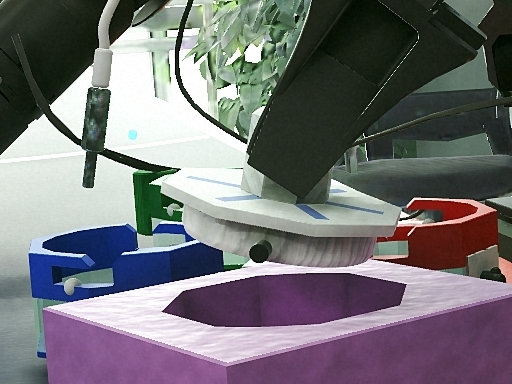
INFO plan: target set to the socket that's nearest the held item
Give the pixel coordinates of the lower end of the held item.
(276, 241)

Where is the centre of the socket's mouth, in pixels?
(286, 297)

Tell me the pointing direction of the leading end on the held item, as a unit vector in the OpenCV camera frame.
[-0.16, 0.97, 0.18]

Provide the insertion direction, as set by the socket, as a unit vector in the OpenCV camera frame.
[0.07, 0.99, 0.14]

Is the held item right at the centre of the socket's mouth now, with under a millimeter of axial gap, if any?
no

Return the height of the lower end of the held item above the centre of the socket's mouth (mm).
18.4 mm

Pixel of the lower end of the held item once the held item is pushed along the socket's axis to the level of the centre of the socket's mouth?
(280, 296)

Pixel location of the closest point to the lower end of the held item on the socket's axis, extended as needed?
(282, 243)

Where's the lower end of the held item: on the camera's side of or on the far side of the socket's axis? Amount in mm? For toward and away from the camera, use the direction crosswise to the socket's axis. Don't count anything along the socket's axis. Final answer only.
far side, 3.3 mm

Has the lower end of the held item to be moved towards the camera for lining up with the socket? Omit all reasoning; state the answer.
yes

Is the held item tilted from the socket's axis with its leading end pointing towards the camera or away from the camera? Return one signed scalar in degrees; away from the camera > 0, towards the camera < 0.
2.9

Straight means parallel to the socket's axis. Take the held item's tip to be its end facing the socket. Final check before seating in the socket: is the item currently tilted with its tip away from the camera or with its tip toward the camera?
It is tilted with its tip 2.9° away from the camera.

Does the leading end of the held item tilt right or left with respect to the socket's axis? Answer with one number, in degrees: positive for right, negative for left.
-12.8

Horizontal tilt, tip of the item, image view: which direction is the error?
Left
